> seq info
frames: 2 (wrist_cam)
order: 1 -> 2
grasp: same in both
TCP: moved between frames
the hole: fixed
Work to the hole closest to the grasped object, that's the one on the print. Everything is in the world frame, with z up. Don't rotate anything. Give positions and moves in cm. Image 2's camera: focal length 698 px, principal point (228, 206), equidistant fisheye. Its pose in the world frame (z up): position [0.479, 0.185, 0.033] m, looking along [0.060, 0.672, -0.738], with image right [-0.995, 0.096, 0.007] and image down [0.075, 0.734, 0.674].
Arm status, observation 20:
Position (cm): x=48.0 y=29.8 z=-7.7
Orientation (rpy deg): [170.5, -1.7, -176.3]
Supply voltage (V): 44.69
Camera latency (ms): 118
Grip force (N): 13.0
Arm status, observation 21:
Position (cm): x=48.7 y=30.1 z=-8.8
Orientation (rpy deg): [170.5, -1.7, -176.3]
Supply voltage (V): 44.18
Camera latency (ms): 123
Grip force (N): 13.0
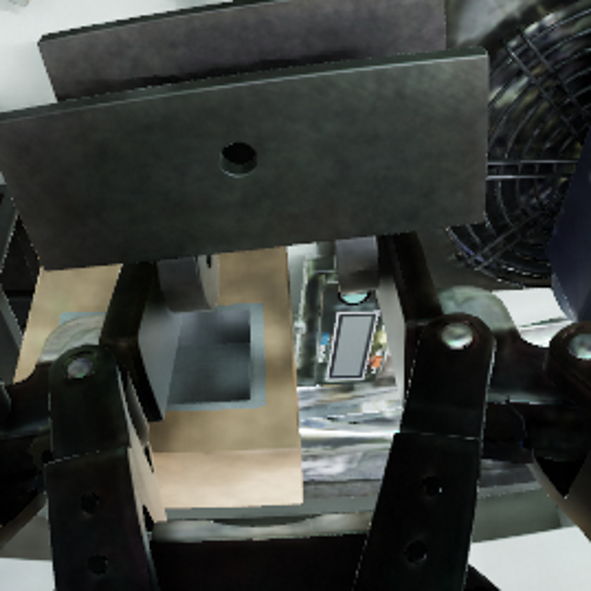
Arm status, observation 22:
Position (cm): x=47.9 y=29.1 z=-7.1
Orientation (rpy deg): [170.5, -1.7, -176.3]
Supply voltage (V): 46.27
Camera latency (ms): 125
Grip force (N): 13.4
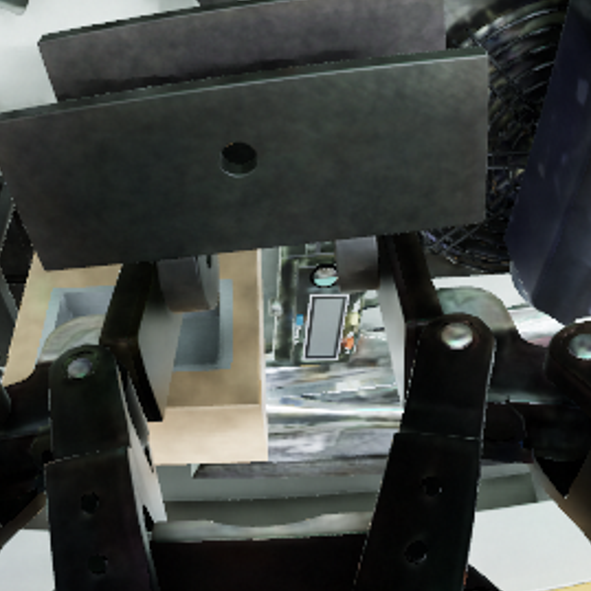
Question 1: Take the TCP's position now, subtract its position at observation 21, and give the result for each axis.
x=-0.8 y=-1.0 z=1.7
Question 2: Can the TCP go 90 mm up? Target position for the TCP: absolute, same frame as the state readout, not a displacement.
x=47.9 y=29.1 z=1.9
